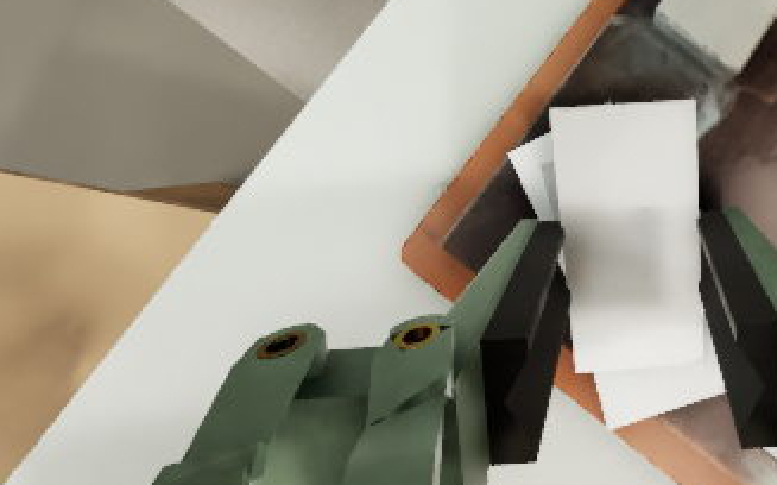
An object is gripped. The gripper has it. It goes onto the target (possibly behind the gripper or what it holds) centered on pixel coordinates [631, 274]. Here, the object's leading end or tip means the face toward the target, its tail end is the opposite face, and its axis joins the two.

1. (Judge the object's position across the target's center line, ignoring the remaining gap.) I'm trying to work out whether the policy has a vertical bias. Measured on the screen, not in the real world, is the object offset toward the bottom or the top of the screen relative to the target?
Top

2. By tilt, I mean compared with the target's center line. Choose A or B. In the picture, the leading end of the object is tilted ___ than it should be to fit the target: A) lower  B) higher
B

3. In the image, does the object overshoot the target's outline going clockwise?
Yes.

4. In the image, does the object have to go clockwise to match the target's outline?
No.

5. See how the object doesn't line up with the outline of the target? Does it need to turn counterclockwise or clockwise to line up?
counterclockwise
